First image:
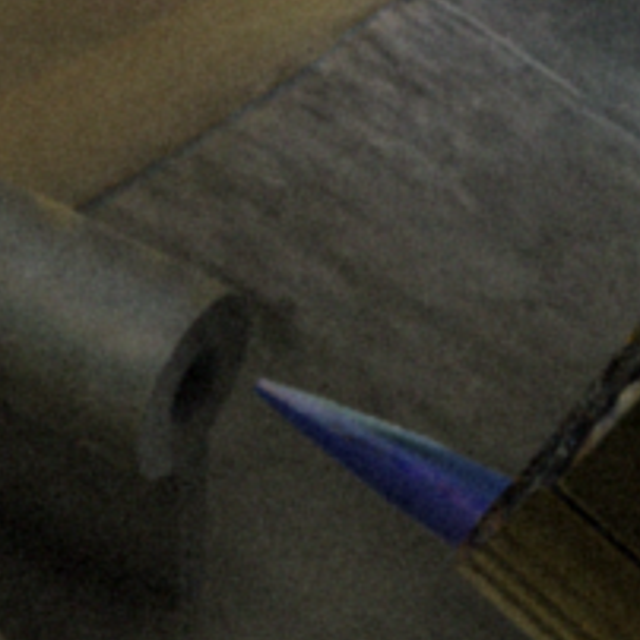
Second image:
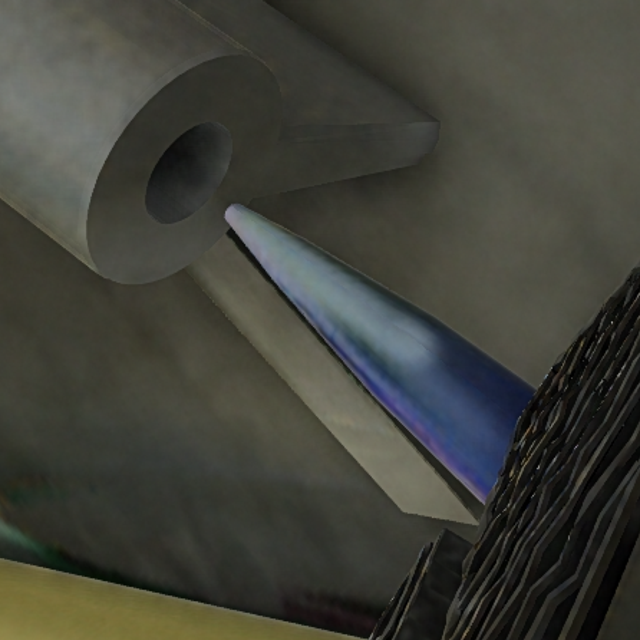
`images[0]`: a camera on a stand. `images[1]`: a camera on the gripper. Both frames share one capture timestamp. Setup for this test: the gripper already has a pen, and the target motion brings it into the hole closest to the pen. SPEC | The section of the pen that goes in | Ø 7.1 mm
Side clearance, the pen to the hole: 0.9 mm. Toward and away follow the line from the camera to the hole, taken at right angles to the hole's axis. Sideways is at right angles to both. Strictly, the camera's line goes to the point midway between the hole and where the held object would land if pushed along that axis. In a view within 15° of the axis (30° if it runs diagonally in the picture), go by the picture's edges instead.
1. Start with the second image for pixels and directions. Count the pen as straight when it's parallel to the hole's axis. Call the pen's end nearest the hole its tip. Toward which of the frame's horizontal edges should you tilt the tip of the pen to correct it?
Toward the bottom edge
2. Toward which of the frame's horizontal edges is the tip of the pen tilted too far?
Toward the top edge
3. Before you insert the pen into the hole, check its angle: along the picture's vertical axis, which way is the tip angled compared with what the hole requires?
Up
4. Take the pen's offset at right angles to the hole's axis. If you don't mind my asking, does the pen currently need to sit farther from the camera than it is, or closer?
farther
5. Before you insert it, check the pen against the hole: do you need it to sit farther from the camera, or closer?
Farther
